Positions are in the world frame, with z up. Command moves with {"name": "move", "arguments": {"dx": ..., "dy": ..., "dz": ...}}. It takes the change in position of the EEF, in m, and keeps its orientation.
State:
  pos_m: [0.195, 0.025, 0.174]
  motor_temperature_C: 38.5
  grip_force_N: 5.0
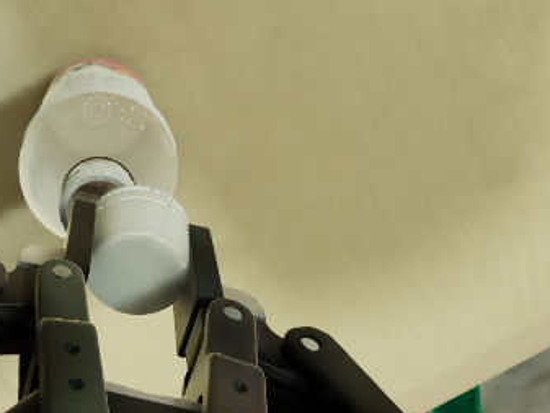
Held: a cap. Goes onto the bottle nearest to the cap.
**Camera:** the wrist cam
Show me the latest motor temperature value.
38.5 C
